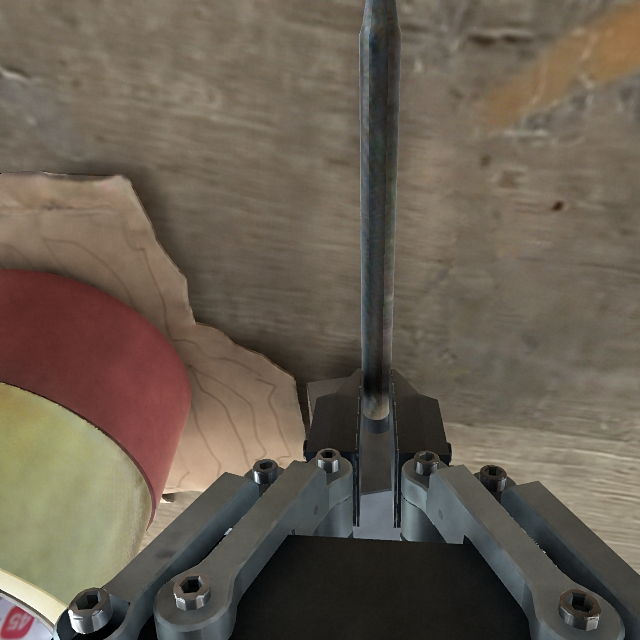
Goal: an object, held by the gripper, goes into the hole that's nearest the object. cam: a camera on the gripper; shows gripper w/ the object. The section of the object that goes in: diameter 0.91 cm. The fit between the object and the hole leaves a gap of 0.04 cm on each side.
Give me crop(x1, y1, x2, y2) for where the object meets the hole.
crop(310, 330, 450, 470)
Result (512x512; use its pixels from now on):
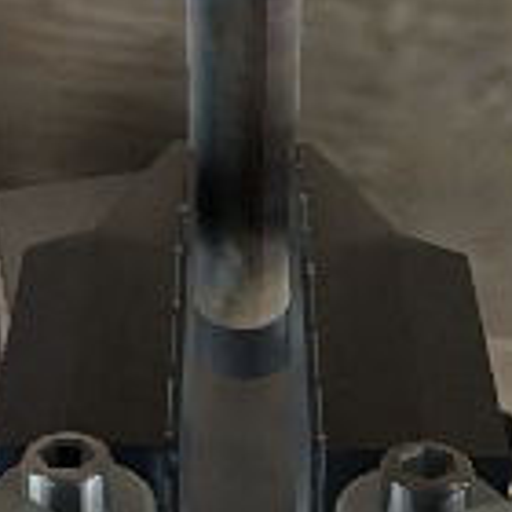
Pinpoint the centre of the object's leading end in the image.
[241, 302]
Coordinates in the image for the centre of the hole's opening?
[245, 338]
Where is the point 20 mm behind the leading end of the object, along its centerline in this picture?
[243, 133]
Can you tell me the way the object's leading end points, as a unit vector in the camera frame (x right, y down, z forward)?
[0.05, 0.82, 0.58]
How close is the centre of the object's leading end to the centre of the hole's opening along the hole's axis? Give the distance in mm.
9.3 mm
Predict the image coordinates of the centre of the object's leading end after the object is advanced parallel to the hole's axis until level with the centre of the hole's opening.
[240, 368]
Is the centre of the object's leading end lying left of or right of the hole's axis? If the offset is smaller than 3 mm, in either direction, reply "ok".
ok
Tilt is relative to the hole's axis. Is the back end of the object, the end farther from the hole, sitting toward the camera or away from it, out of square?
Away from it
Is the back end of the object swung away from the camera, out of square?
Yes
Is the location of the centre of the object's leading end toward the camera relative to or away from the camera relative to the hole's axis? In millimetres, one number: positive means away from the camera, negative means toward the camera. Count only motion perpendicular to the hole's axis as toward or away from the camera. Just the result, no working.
-3.6
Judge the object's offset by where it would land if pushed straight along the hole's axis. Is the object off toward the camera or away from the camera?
toward the camera
